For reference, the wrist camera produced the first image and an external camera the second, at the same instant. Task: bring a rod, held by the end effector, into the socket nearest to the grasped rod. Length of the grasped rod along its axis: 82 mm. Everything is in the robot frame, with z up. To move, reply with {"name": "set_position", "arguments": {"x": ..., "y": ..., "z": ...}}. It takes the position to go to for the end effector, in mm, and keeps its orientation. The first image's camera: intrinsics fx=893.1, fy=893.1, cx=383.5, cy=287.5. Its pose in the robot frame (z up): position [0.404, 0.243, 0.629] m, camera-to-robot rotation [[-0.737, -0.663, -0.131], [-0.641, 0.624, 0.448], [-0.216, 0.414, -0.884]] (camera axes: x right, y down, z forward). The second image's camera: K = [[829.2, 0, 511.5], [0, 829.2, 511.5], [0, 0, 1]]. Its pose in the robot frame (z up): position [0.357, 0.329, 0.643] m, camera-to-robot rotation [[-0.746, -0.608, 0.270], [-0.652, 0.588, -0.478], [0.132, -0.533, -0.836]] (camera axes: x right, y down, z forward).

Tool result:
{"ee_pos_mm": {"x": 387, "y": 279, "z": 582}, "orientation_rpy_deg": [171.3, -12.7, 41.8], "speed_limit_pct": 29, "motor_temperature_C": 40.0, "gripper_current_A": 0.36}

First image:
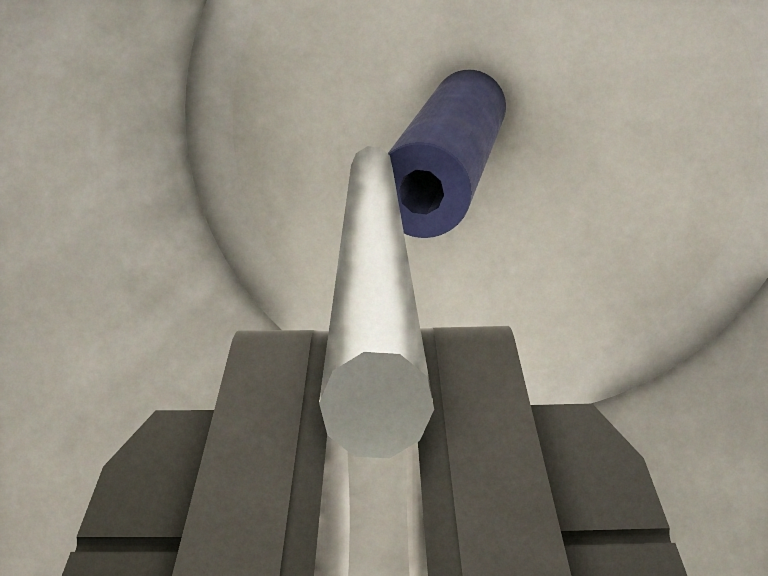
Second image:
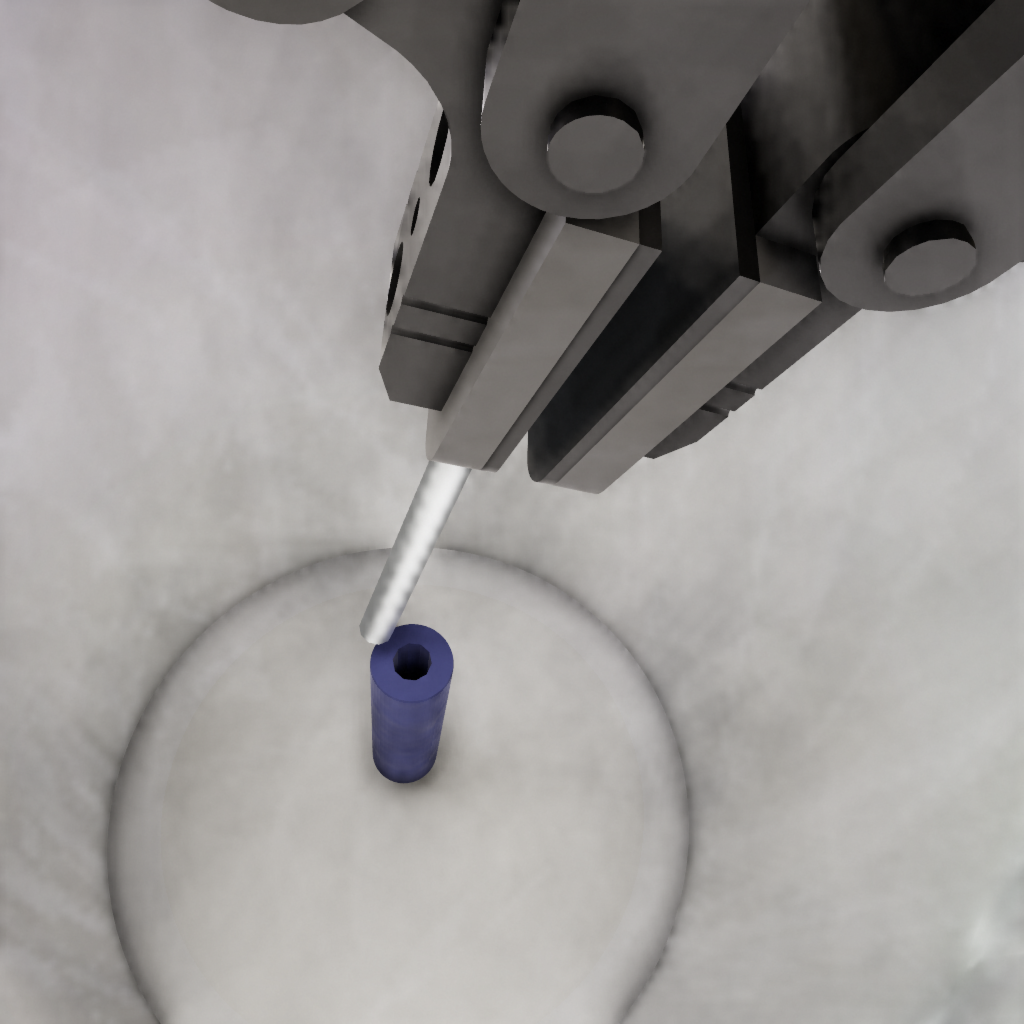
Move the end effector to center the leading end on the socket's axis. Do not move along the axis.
{"name": "set_position", "arguments": {"x": 379, "y": 278, "z": 582}}
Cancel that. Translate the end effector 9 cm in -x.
{"name": "set_position", "arguments": {"x": 297, "y": 279, "z": 582}}
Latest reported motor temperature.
40.0 C
